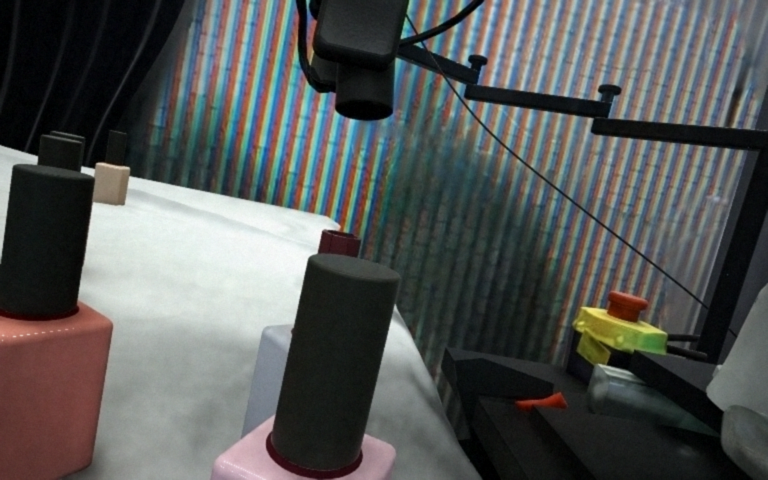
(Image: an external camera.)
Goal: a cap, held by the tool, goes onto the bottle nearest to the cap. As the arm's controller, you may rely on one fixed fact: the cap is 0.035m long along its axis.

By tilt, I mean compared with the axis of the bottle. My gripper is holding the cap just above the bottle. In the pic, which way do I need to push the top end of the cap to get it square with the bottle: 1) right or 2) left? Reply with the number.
1
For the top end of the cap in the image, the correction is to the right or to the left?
right
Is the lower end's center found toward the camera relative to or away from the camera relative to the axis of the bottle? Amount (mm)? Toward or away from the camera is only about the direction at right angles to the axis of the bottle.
Unclear from this view: somewhere between 4.0 mm toward and 6.0 mm away. I'd look again from closer, or from another side.
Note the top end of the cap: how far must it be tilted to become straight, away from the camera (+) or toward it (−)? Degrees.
-13°
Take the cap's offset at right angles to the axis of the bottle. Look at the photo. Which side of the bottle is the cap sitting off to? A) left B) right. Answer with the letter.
A
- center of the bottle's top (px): (342, 234)
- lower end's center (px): (364, 111)
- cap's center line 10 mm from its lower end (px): (365, 77)
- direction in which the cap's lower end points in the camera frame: [-0.04, 1.00, -0.08]
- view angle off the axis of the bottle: 82°
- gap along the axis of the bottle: 36.6 mm
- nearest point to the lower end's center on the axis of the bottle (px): (369, 113)
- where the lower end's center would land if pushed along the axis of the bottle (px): (337, 233)
